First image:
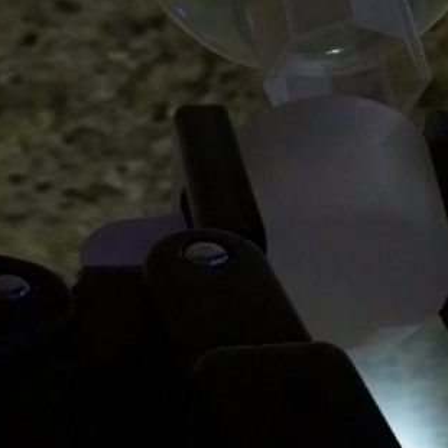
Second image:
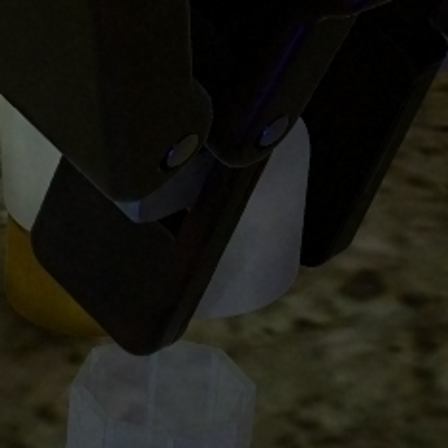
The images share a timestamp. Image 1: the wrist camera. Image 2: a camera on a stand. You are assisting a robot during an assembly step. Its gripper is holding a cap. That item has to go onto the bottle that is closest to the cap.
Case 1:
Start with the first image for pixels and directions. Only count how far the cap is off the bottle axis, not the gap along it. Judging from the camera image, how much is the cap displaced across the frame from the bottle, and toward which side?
6.0 mm toward the left
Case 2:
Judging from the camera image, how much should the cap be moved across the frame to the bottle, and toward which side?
6.0 mm toward the right
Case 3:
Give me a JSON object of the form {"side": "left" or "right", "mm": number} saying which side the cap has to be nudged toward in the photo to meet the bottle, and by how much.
{"side": "right", "mm": 6.0}
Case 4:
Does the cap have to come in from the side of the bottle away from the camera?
Yes
